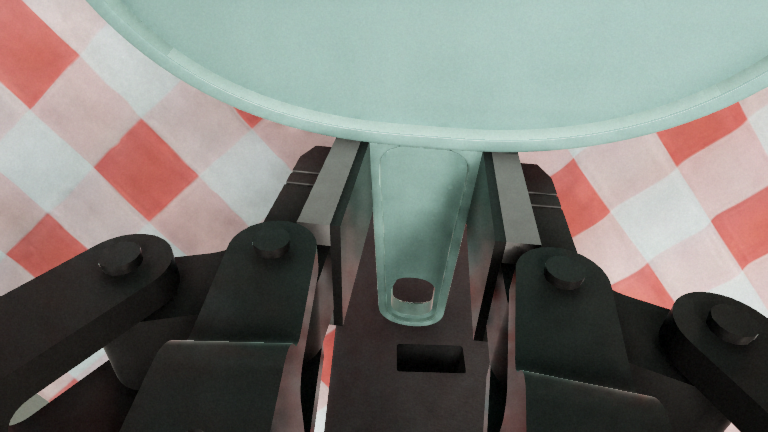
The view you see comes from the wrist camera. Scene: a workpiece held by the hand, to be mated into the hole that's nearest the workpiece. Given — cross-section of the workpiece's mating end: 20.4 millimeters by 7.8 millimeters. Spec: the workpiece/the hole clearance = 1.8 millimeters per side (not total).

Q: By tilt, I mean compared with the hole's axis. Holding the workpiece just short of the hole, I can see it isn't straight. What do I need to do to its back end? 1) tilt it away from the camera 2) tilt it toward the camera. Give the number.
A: 1
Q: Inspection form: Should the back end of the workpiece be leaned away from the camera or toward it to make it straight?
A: The back end should be leaned 11° away from the camera.
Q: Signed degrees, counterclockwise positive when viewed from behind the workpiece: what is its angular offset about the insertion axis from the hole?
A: -6
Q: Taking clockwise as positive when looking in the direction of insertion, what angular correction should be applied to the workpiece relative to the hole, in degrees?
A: -6°
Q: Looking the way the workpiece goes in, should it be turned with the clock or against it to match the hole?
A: Against it
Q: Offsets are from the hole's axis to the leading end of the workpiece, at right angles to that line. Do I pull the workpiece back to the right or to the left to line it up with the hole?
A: right
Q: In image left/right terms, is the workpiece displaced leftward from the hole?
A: Yes
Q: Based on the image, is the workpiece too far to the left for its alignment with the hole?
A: Yes
